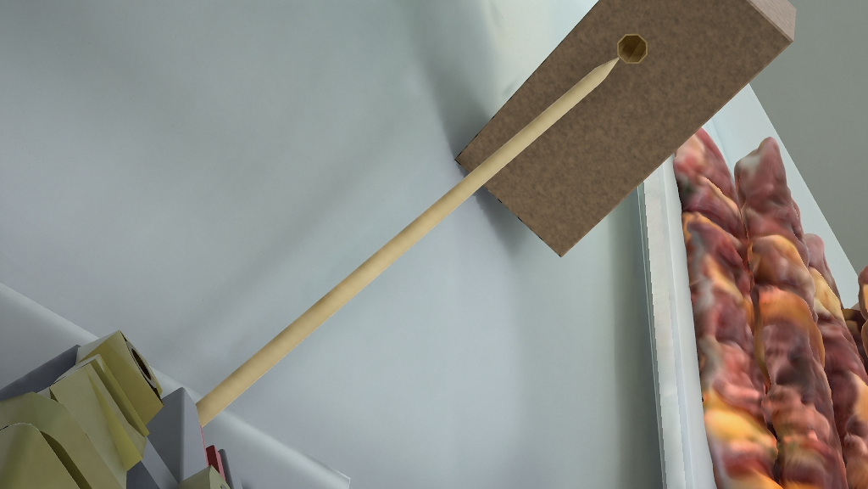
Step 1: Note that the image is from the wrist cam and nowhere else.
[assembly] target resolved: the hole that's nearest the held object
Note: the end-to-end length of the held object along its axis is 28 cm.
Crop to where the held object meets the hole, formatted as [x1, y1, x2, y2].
[560, 0, 680, 120]
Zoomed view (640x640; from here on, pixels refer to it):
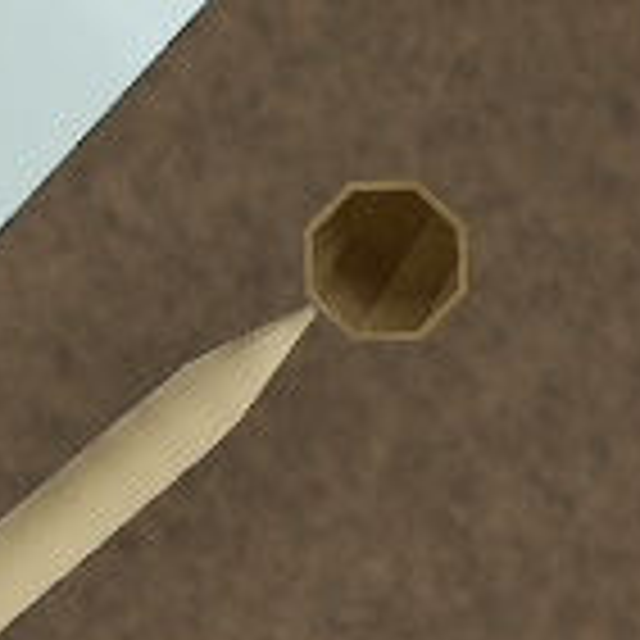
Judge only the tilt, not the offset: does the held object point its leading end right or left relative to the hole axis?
right
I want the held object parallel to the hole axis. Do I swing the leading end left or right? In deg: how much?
left, 17°
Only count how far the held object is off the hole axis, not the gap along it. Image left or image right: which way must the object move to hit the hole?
Image right
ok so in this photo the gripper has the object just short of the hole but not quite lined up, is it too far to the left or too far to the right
too far to the left
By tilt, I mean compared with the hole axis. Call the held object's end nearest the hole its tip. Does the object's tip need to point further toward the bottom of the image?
Yes
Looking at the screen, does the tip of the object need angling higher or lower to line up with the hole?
Lower
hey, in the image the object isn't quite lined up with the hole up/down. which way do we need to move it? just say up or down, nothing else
down
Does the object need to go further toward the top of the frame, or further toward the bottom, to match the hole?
Further toward the bottom
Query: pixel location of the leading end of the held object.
[310, 310]
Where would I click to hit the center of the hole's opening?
[385, 261]
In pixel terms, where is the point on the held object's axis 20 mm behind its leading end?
[130, 464]
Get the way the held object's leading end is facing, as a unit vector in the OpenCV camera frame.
[0.58, -0.51, 0.63]
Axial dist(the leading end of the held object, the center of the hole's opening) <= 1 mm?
no
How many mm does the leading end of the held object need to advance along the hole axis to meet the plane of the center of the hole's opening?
15.0 mm
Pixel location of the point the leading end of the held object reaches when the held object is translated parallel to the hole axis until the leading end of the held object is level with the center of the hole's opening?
[355, 244]
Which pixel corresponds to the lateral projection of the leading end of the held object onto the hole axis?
[341, 327]
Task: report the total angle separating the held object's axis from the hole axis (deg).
21°
